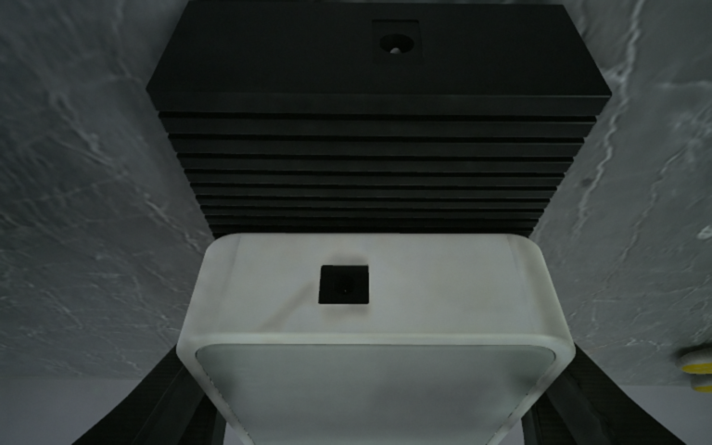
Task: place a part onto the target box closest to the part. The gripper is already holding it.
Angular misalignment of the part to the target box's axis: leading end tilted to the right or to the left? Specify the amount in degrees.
0°
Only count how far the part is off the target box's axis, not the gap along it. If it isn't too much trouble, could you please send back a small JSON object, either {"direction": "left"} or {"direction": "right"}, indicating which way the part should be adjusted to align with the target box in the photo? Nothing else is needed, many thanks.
{"direction": "left"}
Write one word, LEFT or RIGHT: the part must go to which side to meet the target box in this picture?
LEFT
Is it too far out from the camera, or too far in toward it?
Too far out from the camera, 10.4 mm.
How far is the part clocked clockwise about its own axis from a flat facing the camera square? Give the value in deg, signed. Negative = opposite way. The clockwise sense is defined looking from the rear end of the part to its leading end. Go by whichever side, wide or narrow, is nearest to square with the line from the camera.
1
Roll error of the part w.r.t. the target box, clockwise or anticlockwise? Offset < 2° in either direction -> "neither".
neither
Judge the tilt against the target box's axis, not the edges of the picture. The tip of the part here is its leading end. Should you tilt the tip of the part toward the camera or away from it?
toward
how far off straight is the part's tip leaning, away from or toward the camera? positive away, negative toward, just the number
+5°
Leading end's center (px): (369, 345)
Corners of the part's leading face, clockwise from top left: (196, 228), (551, 229), (460, 406), (274, 405)
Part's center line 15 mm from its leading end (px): (370, 399)
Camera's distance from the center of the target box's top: 11.9 cm
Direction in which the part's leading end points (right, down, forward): [0.01, -0.75, 0.66]
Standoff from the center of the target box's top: 6.2 mm
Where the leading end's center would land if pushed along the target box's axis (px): (369, 324)
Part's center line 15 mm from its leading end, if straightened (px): (369, 400)
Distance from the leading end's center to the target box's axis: 10.4 mm
